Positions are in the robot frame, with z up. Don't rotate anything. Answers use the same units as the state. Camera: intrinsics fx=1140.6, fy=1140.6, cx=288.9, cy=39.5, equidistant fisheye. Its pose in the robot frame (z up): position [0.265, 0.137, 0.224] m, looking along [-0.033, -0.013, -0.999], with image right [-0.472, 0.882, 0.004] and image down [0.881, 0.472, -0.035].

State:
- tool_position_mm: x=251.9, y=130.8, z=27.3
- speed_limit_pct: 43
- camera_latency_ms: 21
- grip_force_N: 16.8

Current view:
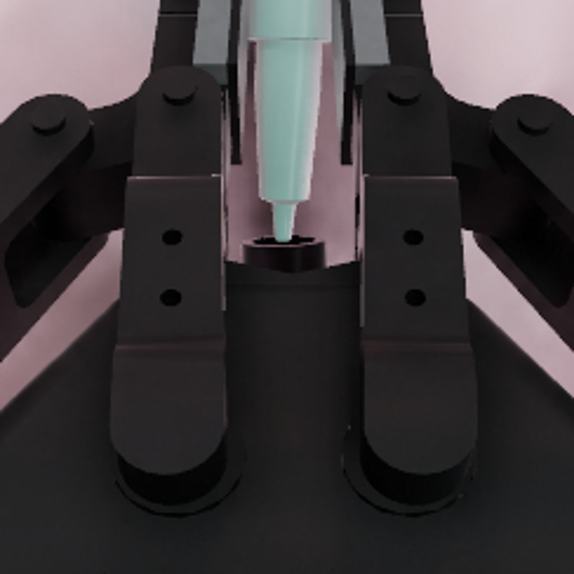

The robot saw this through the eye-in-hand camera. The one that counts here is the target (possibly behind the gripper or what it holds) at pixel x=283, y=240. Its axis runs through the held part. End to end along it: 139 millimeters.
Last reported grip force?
16.8 N

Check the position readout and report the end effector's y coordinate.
130.8
